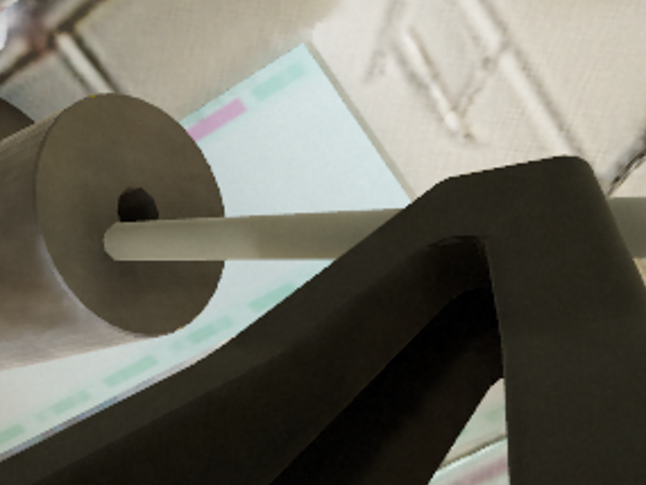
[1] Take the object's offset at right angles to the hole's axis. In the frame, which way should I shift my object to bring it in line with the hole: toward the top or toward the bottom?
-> top
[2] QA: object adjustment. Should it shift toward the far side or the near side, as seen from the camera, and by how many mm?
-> Far side, 7.7 mm
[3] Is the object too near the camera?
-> Yes
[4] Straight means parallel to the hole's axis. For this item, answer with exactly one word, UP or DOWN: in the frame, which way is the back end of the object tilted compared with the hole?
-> DOWN
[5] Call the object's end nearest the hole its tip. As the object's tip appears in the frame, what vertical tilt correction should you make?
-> Tip tilted down
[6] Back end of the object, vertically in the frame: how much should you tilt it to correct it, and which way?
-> 11°, up
